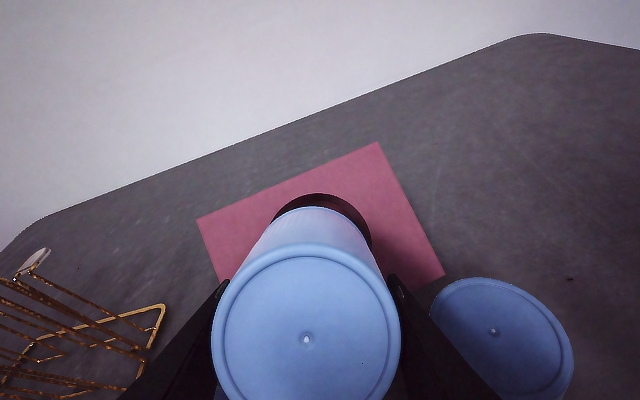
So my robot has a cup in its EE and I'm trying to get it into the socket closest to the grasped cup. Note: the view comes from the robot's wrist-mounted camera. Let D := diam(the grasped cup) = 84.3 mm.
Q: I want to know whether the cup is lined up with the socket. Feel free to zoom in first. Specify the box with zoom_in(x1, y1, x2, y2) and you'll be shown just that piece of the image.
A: zoom_in(170, 120, 430, 380)
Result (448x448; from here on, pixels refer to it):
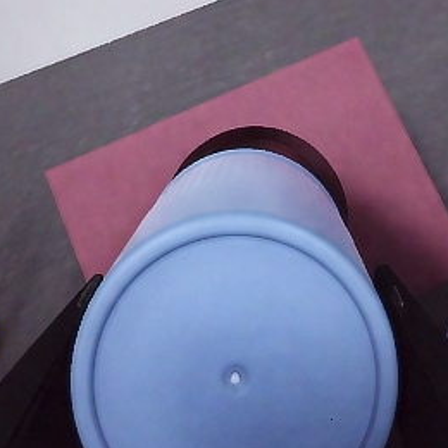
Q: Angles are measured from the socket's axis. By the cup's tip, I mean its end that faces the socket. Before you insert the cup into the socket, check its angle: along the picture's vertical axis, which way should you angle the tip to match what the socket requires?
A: Down
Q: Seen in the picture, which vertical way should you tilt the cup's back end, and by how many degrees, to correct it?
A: Up, 6°
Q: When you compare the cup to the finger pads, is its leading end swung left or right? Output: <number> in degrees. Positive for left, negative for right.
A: 1
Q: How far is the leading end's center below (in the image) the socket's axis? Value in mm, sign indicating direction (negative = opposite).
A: 12.8
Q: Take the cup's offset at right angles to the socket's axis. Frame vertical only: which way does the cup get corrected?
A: Toward the top
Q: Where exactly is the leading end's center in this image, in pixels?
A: (245, 249)
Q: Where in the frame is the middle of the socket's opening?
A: (256, 217)
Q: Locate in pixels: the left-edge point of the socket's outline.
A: (163, 217)
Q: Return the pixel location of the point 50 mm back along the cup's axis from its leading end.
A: (242, 283)
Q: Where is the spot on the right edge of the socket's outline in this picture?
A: (348, 217)
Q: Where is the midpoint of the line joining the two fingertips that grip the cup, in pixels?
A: (239, 286)
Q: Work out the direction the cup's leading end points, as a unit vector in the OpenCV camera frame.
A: [-0.01, 0.05, 1.00]
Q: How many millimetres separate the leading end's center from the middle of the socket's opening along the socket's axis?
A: Can't tell exactly when looking along the axis: about 0 to 21 mm. A side view would help.
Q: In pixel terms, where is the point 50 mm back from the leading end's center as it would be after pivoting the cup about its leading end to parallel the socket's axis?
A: (244, 265)
